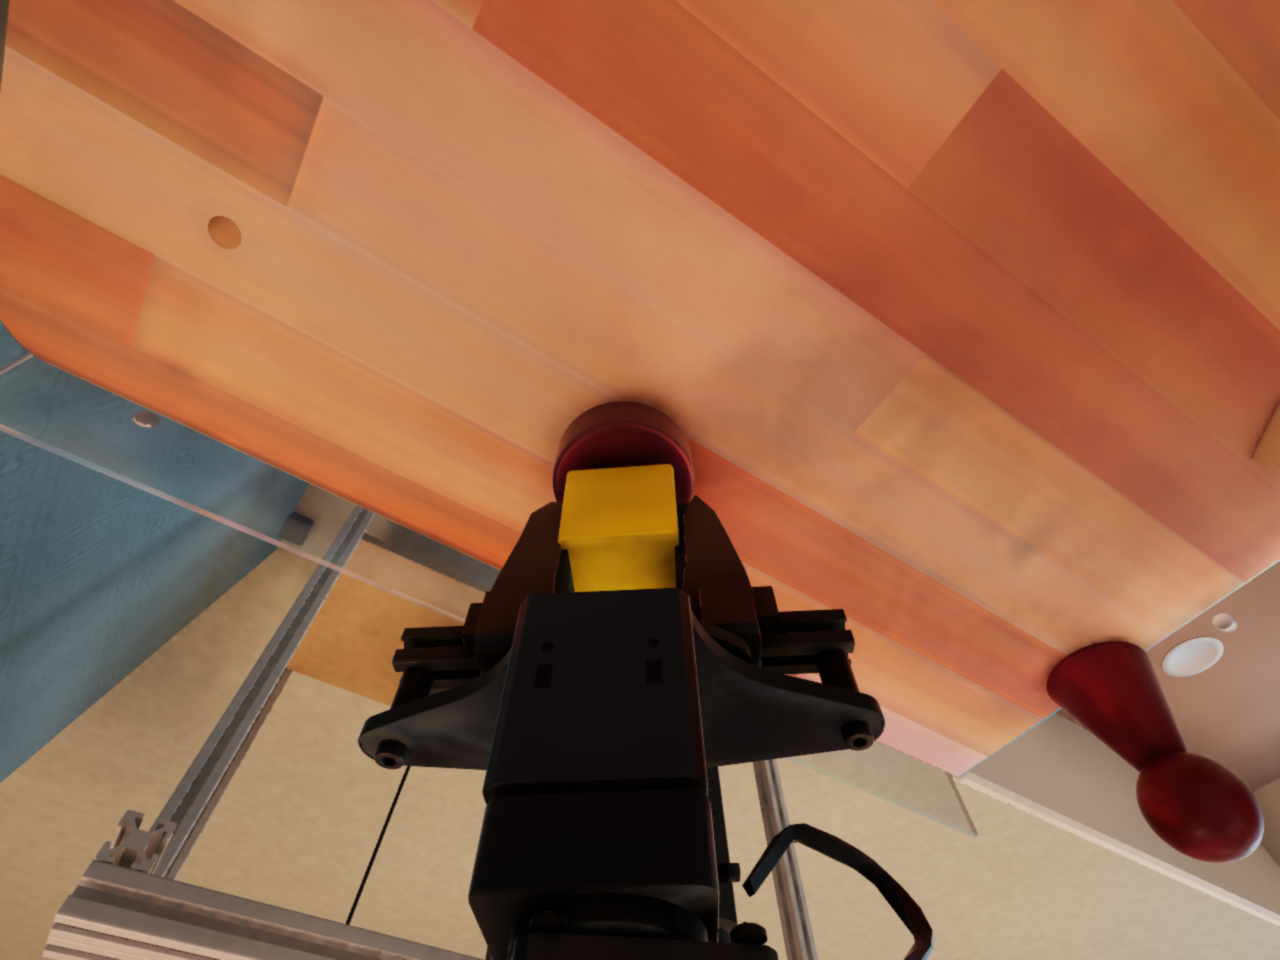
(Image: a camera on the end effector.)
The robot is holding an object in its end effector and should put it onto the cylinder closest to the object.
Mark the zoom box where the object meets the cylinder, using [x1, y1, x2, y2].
[530, 310, 800, 580]
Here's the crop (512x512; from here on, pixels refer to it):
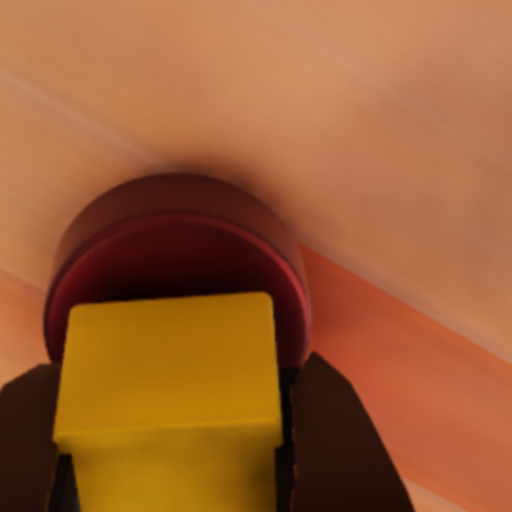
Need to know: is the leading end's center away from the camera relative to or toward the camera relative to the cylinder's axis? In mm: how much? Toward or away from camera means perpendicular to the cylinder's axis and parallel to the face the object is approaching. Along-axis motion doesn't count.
away, 3.1 mm
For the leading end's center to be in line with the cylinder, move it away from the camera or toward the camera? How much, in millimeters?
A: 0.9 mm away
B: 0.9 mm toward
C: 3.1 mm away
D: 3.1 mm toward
D
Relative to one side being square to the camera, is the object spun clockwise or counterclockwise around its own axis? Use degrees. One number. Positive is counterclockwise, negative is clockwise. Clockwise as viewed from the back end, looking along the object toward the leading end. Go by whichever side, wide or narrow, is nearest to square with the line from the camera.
6.3
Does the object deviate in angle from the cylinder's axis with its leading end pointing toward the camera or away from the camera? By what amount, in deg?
toward, 5.4°
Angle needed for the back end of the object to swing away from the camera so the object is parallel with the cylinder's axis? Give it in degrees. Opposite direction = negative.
-5.4
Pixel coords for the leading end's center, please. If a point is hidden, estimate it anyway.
(179, 370)
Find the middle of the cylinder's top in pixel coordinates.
(177, 337)
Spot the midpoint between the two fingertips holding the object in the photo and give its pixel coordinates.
(178, 417)
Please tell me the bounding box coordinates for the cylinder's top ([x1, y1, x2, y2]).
[44, 219, 308, 443]
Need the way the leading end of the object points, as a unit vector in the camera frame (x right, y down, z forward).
[-0.01, -0.61, 0.79]
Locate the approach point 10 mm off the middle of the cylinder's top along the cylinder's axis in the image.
(176, 373)
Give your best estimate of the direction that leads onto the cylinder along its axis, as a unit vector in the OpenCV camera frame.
[-0.01, -0.53, 0.85]
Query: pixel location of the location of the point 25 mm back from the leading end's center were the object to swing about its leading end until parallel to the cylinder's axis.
(177, 473)
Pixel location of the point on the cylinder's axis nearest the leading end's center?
(176, 354)
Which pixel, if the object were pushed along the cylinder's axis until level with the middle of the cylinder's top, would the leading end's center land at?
(179, 353)
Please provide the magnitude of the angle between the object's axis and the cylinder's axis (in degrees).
5.5°
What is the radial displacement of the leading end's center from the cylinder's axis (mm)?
3.1 mm
